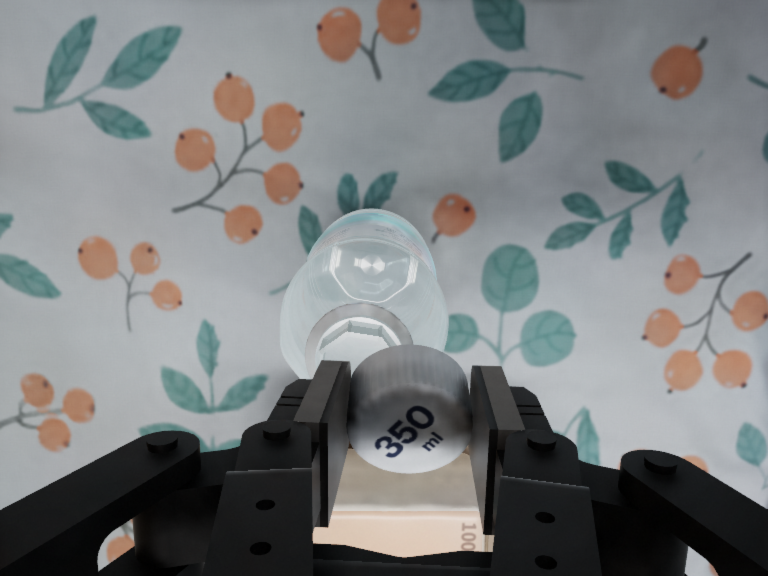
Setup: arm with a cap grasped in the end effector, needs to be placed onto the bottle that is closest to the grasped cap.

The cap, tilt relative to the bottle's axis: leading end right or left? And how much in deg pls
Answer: 1 degree left
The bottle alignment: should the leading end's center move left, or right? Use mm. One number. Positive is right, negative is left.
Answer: -13.3
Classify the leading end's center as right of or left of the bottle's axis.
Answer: right
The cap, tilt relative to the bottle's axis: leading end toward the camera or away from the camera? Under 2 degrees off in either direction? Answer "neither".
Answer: toward
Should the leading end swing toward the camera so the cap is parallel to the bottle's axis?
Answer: no
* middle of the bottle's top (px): (357, 373)
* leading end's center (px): (408, 390)
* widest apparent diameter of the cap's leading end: 119 px
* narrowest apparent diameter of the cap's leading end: 87 px
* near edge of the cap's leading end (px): (411, 343)
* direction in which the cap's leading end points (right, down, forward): [0.00, -0.56, 0.83]
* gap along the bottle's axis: 15.0 mm
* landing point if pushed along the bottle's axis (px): (406, 369)
